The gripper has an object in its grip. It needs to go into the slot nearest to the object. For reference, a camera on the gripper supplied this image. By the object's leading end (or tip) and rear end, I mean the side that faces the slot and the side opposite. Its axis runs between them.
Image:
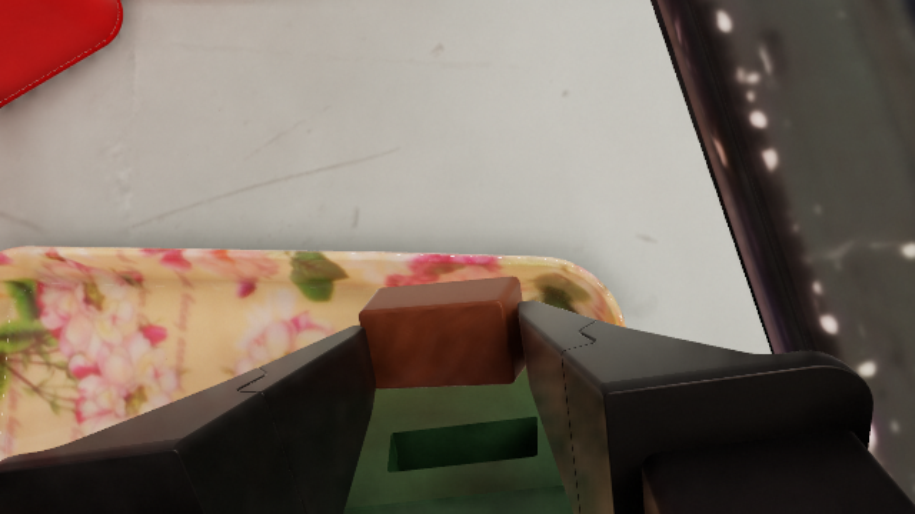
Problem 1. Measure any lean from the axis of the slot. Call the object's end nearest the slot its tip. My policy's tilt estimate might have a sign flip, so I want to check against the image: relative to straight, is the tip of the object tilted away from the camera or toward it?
The tip is tilted toward the camera.
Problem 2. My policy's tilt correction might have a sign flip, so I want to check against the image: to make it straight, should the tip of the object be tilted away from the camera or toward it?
The tip should be tilted away from the camera.
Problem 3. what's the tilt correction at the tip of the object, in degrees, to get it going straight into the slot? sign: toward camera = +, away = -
-5.3°
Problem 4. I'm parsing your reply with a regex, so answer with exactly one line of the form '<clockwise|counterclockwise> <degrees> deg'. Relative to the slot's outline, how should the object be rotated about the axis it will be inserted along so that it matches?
counterclockwise 12.3 deg
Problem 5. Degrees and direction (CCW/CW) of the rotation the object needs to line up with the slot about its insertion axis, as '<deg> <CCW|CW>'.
12.3 CCW
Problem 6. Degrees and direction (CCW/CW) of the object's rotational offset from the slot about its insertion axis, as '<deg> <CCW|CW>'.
12.3 CW
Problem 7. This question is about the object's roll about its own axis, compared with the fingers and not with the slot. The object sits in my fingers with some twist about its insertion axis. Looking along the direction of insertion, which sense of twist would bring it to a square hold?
Counterclockwise
